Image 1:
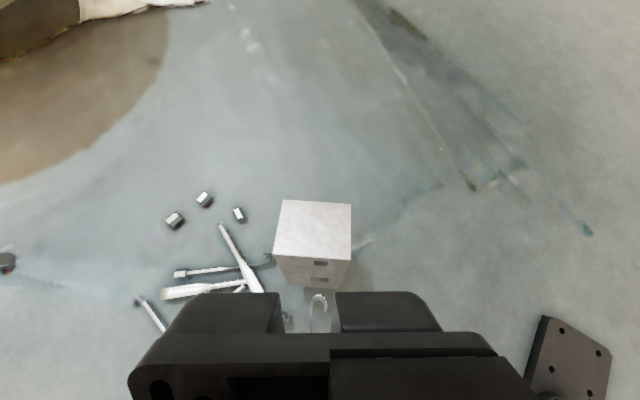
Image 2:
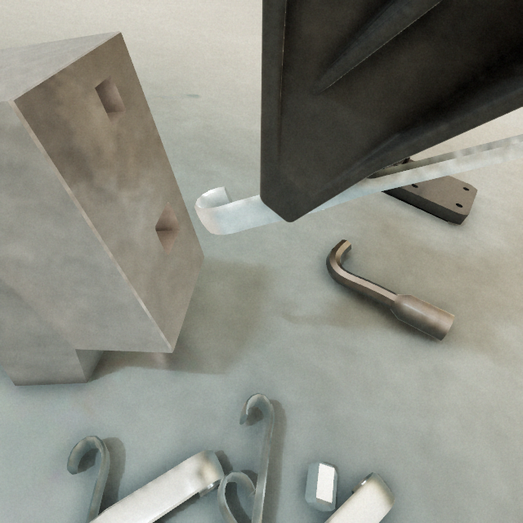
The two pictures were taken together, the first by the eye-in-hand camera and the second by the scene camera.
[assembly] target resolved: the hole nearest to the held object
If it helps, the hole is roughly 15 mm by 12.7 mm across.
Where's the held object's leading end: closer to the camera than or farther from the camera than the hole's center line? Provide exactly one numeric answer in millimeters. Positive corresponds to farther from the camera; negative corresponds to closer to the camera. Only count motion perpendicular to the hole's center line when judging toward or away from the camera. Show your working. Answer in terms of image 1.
Image 1: leading end at [318, 295], hole at [319, 279]
Image 2: leading end at [200, 215], hole at [168, 228]
Let g be the gap along the axis, d the offset away from image 1's camera, and s the offset to the right in image 1
s ≈ 0.0 mm
In image 1 it looks 11.3 mm out along the axis: 0.97 g + 0.23 d = 11.3
In image 2 it looks -3.6 mm across the axis (down is positive): 0.77 d - 0.63 s = -3.6
Solving: g = 12.8 mm, d = -4.7 mm
Answer: -4.7
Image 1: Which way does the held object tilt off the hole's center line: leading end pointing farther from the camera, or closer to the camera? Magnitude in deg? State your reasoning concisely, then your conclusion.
If it were straight, the held object would be seen about 81° from end-on
It's seen about 71° from end-on
Its back end leans 81 - 71 = 10° closer to the camera, so its leading end points farther from the camera
Answer: Farther, 10 degrees
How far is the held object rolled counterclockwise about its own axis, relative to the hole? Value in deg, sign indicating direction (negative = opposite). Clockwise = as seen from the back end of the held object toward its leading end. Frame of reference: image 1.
-1
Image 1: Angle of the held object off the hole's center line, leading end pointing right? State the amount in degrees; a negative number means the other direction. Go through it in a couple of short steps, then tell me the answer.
Leading end at [318, 295]
20 mm back along its center line: [318, 326]
If it were straight, that would be at [316, 327]
The difference has a component of 2.4 px right
At about 1.47 px/mm, that's 2.4 / 1.47 = 1.6 mm
Its back end leans asin(1.6 / 20) = 5° that way, so its leading end points left
Answer: -5
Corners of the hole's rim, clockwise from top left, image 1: [310, 276], [329, 278], [329, 282], [310, 280]
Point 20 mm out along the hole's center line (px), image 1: [317, 307]
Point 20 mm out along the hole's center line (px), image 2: [225, 226]
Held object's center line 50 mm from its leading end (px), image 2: [360, 175]
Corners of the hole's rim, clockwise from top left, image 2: [168, 199], [180, 228], [167, 257], [154, 228]
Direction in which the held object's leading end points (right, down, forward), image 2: [-0.95, 0.19, 0.25]
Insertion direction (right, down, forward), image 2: [-0.98, 0.01, 0.18]
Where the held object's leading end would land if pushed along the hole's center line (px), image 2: [163, 217]
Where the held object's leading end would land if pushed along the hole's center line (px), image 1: [319, 278]
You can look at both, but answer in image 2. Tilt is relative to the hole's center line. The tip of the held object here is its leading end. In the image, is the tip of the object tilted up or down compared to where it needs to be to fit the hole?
down
